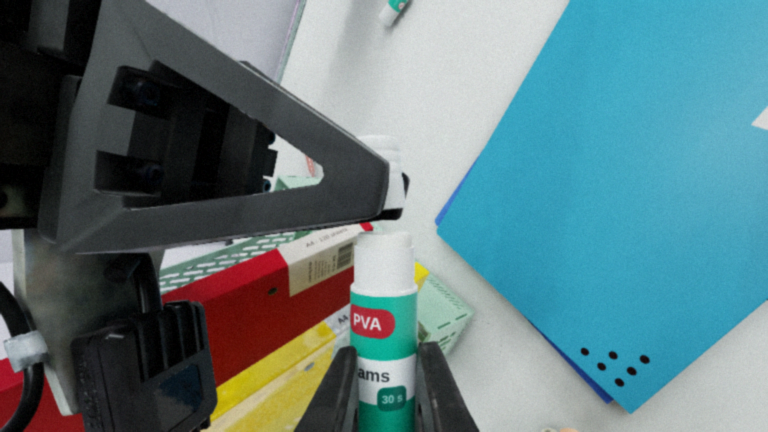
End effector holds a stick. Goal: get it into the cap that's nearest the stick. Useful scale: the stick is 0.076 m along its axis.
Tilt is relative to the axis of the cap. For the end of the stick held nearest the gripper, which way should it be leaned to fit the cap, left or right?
right
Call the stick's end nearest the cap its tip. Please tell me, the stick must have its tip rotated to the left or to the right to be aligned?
To the left.
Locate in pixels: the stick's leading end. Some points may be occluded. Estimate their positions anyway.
(384, 232)
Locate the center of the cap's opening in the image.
(372, 210)
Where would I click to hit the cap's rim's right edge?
(402, 207)
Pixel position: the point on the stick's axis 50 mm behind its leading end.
(383, 405)
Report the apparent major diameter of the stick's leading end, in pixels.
55 px
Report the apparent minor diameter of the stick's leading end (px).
3 px
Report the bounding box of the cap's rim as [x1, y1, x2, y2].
[342, 207, 402, 214]
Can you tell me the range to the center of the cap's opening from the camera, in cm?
9.8 cm
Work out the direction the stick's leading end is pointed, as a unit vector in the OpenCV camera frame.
[0.01, -1.00, -0.01]
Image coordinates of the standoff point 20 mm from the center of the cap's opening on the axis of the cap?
(379, 278)
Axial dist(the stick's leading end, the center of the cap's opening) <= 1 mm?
no
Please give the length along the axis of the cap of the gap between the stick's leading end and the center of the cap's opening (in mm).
6.5 mm
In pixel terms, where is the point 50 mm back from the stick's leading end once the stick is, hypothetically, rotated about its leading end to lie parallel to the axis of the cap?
(402, 405)
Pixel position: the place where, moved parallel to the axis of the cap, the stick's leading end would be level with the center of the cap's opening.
(382, 209)
